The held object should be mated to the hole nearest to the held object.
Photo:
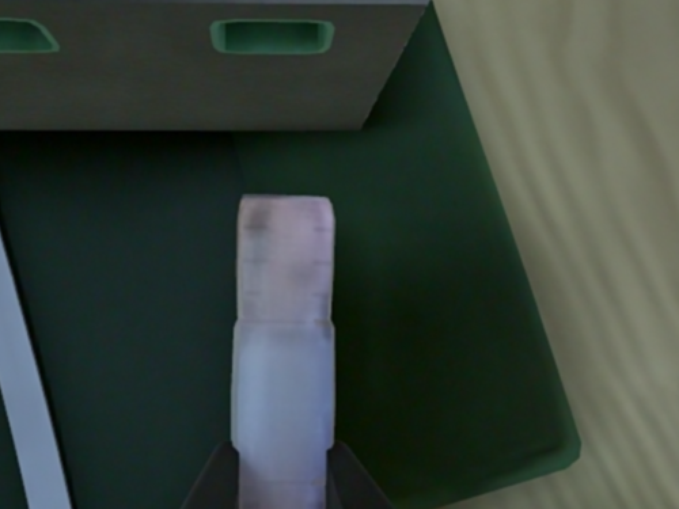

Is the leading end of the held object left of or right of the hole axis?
Right
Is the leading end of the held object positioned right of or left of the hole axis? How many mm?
Right, 2.0 mm
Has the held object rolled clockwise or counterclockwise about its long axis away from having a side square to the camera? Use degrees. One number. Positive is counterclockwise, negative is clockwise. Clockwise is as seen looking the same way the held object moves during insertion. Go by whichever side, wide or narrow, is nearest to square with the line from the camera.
-6
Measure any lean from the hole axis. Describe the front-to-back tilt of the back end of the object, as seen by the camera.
Leaning toward the camera
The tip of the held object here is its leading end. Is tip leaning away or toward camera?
away
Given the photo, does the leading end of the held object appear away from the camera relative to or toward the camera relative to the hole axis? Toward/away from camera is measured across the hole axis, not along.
Away
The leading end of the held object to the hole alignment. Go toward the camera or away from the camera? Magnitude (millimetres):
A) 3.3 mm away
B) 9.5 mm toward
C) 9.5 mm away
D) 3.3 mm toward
B
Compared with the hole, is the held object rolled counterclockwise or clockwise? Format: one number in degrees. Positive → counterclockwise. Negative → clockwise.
-4
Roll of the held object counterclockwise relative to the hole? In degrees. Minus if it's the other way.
-4
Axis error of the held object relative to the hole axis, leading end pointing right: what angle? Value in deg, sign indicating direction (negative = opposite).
1
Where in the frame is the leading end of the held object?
(284, 198)
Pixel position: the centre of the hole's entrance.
(271, 37)
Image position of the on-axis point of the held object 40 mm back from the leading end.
(281, 459)
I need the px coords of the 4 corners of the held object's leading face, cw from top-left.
(240, 190), (334, 193), (325, 205), (238, 202)
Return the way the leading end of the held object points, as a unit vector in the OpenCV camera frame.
[0.02, -0.99, 0.14]
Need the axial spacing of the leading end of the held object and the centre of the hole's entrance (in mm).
22.2 mm
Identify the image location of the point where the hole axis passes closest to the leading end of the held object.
(271, 188)
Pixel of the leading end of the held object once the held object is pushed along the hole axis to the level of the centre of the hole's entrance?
(284, 60)
